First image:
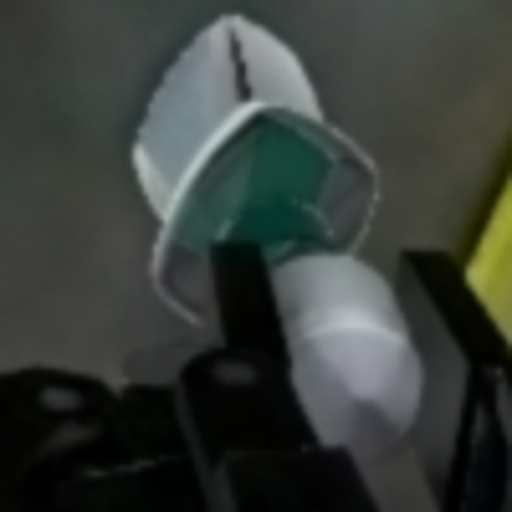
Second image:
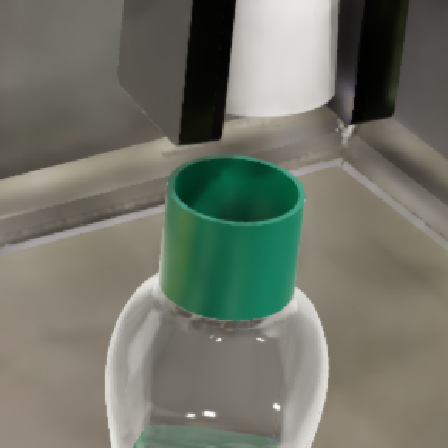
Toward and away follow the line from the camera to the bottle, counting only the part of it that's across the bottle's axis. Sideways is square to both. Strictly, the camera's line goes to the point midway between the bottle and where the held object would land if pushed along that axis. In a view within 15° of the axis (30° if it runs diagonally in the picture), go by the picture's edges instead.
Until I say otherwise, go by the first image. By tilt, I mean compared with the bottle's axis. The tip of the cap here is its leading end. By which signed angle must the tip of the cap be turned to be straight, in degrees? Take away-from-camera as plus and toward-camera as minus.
+7°
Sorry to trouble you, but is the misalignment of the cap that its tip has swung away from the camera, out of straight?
No
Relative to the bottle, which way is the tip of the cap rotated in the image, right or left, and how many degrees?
Right, 3 degrees
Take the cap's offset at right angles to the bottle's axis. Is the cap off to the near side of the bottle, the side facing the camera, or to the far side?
near
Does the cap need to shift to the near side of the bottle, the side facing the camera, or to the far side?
far
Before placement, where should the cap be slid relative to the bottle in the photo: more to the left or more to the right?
It should be slid more to the left.
